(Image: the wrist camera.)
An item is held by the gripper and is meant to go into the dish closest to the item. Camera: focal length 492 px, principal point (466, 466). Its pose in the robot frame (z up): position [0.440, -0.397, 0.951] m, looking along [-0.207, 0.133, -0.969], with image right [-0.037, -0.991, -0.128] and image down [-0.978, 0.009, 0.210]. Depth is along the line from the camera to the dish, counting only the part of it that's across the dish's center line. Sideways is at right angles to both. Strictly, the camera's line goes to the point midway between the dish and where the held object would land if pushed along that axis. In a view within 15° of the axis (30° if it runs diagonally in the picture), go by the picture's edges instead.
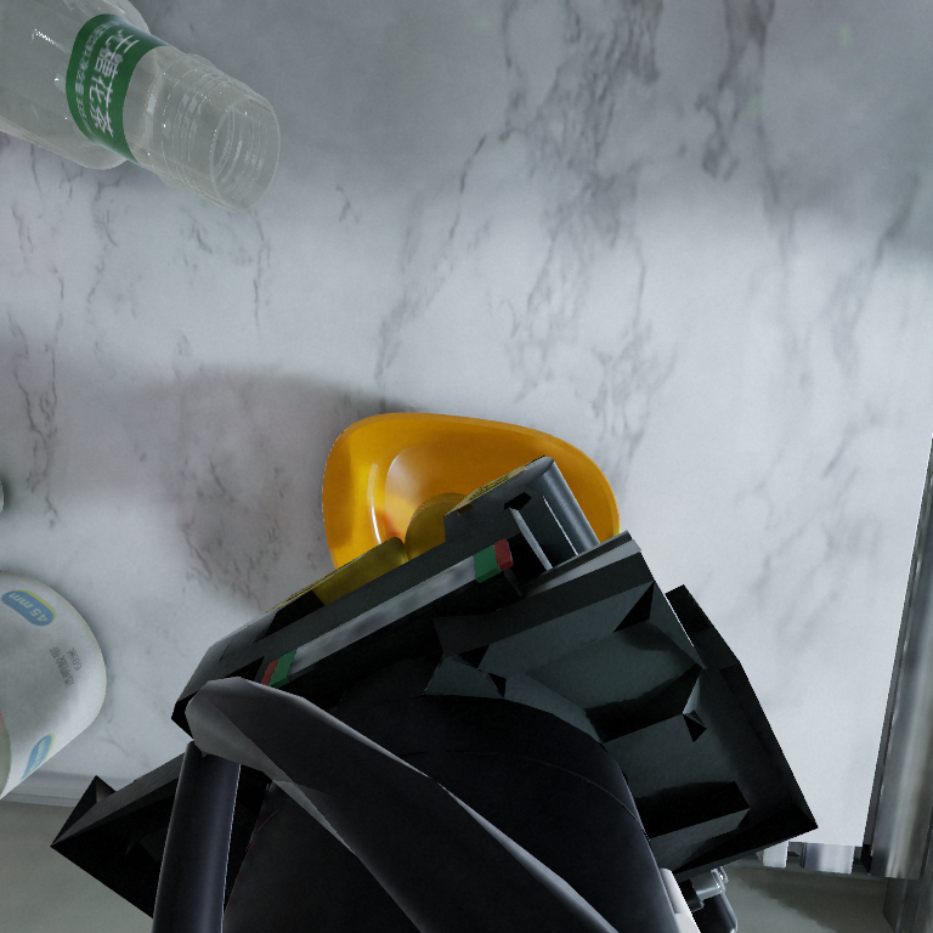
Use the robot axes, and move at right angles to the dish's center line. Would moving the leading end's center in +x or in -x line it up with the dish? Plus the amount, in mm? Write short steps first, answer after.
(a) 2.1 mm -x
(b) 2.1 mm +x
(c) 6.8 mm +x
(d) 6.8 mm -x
Move right ≈ 3.7 mm, along [-0.41, -0.91, 0.00]
Move away from the camera ≈ 5.8 mm, along [-0.91, 0.41, 0.00]
x: 3.7 × -0.41 + 5.8 × -0.91 = -6.8 mm
Answer: d
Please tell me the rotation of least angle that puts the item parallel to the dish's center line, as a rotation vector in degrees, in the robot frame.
[-5, 1, 0]
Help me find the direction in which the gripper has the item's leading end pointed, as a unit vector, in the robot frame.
[0.02, 0.09, -1.00]
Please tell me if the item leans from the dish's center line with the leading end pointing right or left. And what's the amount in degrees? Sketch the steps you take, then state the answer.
Leading end at (451, 533)
10 mm back along its center line: (449, 544)
If it were straight, that would be at (446, 544)
The difference has a component of 2.6 px right
At about 3.04 px/mm, that's 2.6 / 3.04 = 0.9 mm
Its tail end leans asin(0.9 / 10) = 5° that way, so its leading end points left
Answer: left, 5°
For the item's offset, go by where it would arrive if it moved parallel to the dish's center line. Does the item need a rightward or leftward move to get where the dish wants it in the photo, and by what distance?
Rightward, 3.7 mm
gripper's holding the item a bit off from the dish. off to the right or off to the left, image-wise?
to the left
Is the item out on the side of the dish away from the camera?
No
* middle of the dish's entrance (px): (457, 546)
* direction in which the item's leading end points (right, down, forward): [0.04, -0.23, 0.97]
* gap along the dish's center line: 5.7 mm
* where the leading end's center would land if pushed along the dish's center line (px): (454, 528)
